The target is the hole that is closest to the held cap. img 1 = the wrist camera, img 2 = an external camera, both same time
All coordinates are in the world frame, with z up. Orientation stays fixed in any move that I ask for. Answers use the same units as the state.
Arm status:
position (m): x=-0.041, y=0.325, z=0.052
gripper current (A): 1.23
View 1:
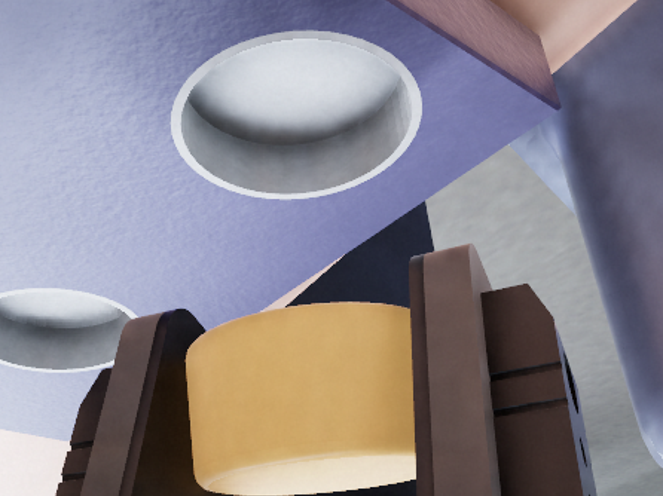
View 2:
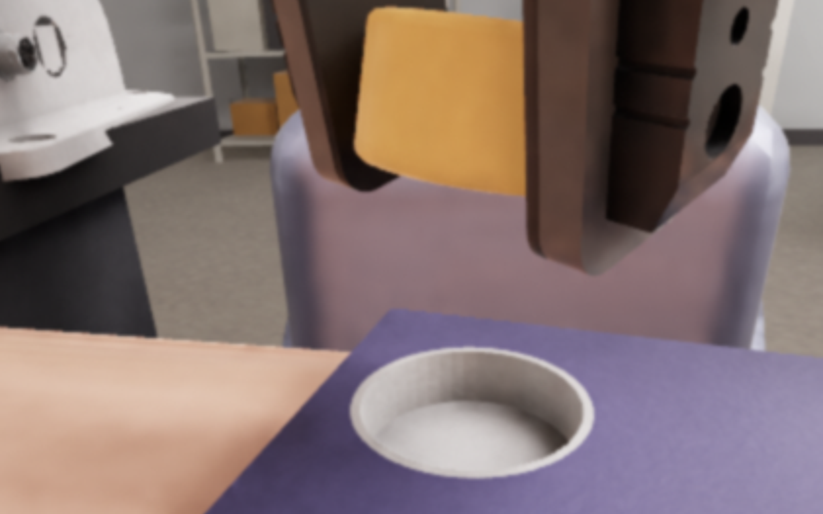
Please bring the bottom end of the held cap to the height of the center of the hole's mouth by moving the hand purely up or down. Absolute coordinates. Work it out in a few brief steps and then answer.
Now at x=-0.041, y=0.325, z=0.052
Move by x=0.000, y=0.000, z=-0.034
x: -0.041 + 0.000 = -0.041
y: 0.325 + 0.000 = 0.325
z: 0.052 - 0.034 = 0.018
So: x=-0.041, y=0.325, z=0.018
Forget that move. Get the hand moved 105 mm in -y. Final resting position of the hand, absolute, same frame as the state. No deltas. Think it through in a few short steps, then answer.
Now at x=-0.041, y=0.325, z=0.052
Move by x=0.000, y=-0.105, z=0.000
x: -0.041 + 0.000 = -0.041
y: 0.325 - 0.105 = 0.220
z: 0.052 + 0.000 = 0.052
So: x=-0.041, y=0.220, z=0.052
